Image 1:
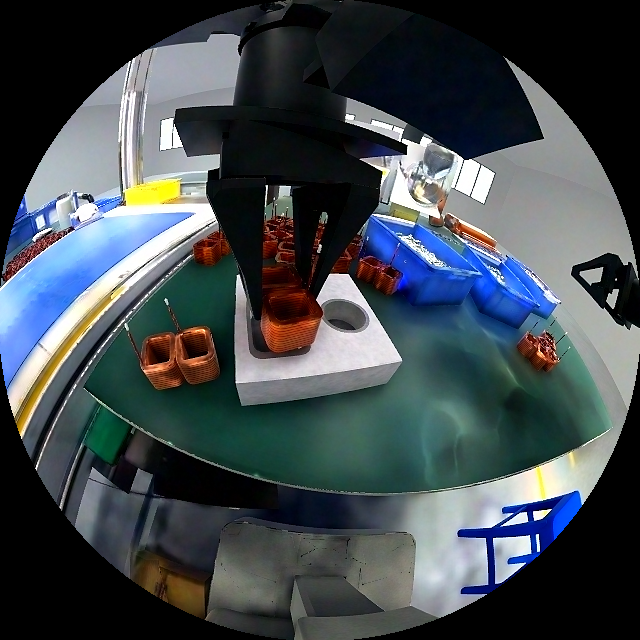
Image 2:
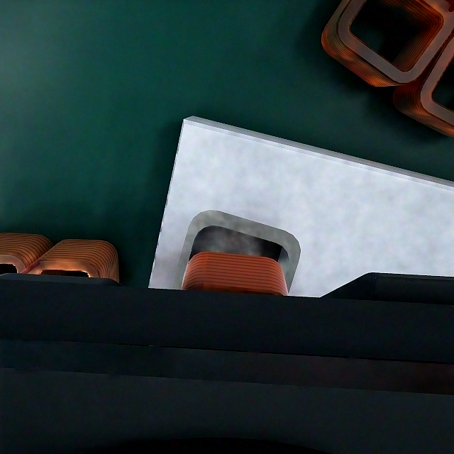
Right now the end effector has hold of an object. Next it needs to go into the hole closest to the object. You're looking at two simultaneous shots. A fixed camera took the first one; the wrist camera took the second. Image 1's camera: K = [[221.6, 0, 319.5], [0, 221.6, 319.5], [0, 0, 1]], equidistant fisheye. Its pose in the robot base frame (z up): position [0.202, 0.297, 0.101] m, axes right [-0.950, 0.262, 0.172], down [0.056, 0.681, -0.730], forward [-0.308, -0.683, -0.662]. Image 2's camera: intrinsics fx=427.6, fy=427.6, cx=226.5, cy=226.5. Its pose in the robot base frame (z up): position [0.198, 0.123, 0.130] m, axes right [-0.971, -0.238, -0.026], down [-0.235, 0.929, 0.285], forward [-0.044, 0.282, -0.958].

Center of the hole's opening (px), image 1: (274, 318)
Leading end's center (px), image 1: (280, 316)
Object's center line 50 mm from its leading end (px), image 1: (289, 246)
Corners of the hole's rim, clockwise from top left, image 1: (249, 294), (291, 292), (307, 348), (252, 353)
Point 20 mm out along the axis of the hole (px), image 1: (275, 293)
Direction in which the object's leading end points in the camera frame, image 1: [-0.20, 0.69, 0.70]
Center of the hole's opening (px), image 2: (225, 309)
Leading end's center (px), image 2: (231, 327)
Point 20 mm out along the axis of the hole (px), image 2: (223, 342)
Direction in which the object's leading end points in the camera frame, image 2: [0.02, -0.34, 0.94]
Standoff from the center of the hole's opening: 4.4 mm
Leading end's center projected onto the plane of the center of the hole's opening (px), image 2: (231, 320)
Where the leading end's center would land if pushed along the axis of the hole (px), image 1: (279, 321)

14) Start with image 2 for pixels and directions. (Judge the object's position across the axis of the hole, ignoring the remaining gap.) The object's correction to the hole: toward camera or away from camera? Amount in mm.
Toward camera, 4.0 mm.

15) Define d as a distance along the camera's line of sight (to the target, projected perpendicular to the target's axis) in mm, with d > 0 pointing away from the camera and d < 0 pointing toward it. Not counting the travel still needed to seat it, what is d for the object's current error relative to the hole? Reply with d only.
4.0

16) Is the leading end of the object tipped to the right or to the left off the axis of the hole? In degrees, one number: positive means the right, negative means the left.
0

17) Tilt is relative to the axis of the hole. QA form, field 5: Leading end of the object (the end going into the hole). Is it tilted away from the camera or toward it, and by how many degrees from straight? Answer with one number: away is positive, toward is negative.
-4°

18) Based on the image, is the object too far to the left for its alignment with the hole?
No

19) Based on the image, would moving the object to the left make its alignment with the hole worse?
No

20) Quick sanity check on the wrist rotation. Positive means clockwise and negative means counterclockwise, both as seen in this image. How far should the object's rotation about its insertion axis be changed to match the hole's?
11°

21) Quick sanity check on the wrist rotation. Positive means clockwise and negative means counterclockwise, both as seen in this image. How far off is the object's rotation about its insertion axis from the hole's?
-11°

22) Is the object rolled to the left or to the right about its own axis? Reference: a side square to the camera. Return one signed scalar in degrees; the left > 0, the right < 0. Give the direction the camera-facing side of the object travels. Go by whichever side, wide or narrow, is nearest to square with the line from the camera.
-1
